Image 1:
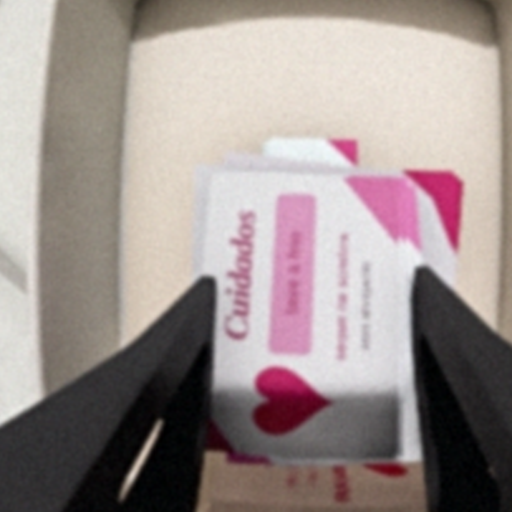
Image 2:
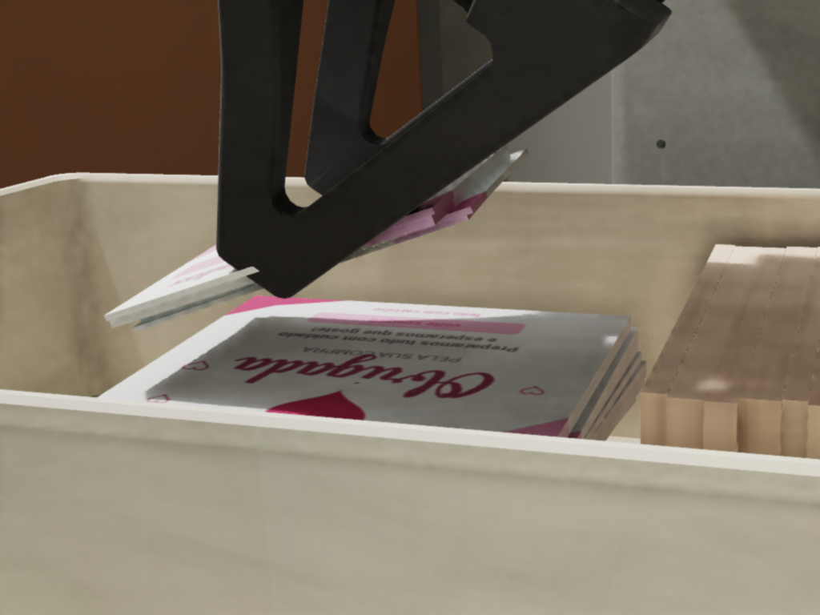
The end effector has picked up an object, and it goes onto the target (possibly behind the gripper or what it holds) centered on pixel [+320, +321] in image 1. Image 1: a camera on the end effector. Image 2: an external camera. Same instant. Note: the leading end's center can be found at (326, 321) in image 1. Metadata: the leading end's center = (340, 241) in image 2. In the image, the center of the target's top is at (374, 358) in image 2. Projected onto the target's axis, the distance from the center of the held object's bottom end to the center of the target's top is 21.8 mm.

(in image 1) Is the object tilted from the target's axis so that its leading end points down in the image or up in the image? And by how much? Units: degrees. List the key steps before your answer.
Leading end at (326, 321)
10 mm back along its center line: (326, 318)
If it were straight, that would be at (327, 334)
The difference has a component of 14.9 px up in the image
At about 4.58 px/mm, that's 14.9 / 4.58 = 3.3 mm
Its back end leans asin(3.3 / 10) = 19° that way, so its leading end points down in the image
Answer: Down, 19°
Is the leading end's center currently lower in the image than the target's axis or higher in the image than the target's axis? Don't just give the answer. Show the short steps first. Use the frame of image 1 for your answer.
Leading end at (326, 321), target at (320, 321)
Gap along the axis ≈ 21.8 mm
Pushed straight on, it lands at (324, 301)
Its miss has a component of 20.4 px up in the image
Scale that way ≈ 3.59 px/mm
Offset = 20.4 / 3.59 = 5.7 mm
Answer: Higher
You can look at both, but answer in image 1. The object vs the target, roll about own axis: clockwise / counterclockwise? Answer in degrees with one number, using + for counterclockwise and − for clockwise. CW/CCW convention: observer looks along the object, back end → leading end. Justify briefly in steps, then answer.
Across its leading end, its midline runs from (221, 317) to (432, 320)
Matched to the target, that would run from (221, 316) to (432, 321)
So it's rolled about 0°
Answer: 0
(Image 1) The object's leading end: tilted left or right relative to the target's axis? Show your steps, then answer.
Leading end at (326, 321)
10 mm back along its center line: (326, 318)
If it were straight, that would be at (327, 334)
The difference has a component of 1.3 px left
At about 4.86 px/mm, that's 1.3 / 4.86 = 0.3 mm
Its back end leans asin(0.3 / 10) = 2° that way, so its leading end points right
Answer: Right
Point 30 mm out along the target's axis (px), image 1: (322, 356)
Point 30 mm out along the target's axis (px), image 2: (365, 198)
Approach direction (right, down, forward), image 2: [0.05, 0.95, 0.29]
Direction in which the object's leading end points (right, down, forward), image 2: [0.37, 0.91, 0.20]
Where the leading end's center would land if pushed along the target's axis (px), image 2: (347, 354)
